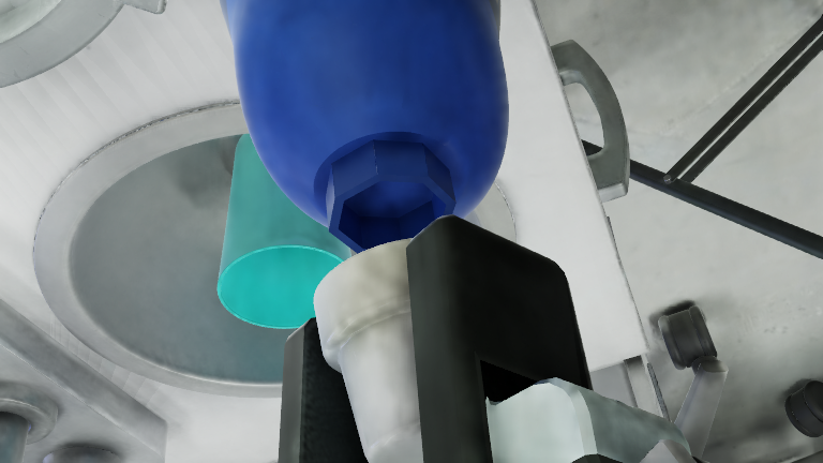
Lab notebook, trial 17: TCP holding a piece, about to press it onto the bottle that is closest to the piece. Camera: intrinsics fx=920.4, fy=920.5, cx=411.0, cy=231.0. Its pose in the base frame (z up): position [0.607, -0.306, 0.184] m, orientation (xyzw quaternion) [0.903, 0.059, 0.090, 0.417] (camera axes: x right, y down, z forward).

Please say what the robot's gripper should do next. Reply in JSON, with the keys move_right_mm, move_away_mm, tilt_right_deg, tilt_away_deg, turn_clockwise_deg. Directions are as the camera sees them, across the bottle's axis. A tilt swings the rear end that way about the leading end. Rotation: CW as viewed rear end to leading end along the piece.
{"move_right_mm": -0.3, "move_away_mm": 4.1, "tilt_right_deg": -6, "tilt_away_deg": -10, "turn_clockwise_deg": 0}
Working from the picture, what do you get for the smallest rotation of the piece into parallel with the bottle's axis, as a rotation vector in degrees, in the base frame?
[-8, -8, 0]
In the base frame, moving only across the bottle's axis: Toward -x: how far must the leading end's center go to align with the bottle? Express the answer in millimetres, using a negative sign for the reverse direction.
-1
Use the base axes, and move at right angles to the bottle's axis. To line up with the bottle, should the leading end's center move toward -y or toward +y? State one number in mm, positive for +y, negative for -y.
-4
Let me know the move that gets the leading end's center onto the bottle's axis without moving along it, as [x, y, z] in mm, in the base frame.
[0.8, -4.0, 0.0]
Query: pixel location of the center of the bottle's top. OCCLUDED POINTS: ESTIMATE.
(391, 217)
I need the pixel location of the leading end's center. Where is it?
(402, 283)
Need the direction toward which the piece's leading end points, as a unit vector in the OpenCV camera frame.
[-0.22, -0.84, 0.50]
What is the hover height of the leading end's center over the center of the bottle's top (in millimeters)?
15
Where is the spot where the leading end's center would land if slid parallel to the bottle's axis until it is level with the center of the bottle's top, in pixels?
(391, 199)
